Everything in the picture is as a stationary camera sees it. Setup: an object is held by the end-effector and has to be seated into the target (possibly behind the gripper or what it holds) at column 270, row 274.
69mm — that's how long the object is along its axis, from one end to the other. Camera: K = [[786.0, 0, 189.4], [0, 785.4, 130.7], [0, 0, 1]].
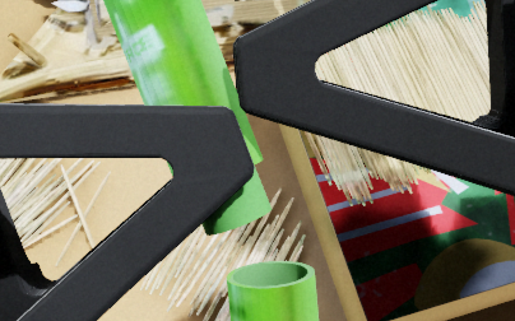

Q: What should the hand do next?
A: Tilt the object's rear end 16° right and 5° towards the camera, pivoting on its leading end. Move the object 5.4 mm right and 3.8 mm away from the camera. Then slide it straight in.
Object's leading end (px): [239, 221]
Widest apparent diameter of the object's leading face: 70 px
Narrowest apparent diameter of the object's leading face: 10 px
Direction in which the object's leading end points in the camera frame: [0.37, 0.93, 0.01]
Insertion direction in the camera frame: [0.11, 0.99, 0.11]
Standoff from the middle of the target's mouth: 13.0 mm
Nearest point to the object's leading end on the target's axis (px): [264, 215]
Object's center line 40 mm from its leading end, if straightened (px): [219, 29]
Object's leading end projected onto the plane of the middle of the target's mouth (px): [245, 281]
